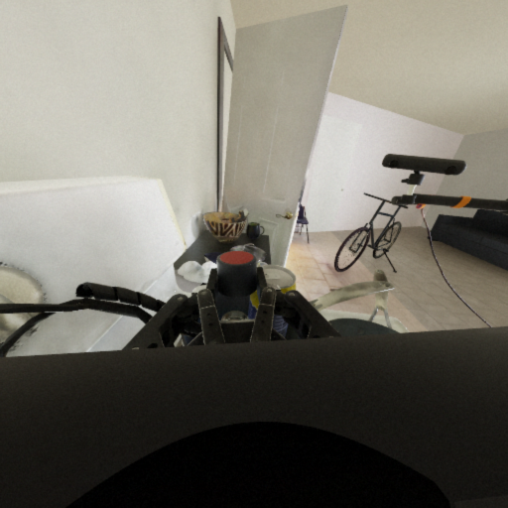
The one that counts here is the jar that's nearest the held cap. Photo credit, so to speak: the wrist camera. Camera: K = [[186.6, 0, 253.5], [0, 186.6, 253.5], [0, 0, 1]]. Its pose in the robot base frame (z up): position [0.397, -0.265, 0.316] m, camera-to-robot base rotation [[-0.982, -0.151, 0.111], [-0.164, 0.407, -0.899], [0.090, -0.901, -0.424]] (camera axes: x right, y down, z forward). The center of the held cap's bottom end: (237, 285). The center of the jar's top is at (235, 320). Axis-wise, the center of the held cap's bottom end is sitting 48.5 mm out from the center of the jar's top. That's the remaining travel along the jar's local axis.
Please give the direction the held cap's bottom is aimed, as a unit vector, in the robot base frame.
[-0.08, 0.04, -1.00]
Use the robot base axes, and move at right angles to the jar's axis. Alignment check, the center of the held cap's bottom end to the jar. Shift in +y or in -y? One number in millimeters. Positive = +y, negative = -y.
1.8
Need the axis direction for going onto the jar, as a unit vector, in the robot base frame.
[0.00, 0.00, -1.00]
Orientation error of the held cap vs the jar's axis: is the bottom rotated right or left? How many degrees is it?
4° right
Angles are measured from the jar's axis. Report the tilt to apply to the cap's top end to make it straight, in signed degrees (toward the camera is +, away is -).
+3°
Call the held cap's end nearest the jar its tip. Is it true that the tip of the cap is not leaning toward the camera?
No
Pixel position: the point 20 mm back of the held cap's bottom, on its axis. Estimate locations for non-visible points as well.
(237, 269)
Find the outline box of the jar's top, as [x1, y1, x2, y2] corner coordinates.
[221, 310, 249, 331]
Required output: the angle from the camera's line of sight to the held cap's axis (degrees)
58
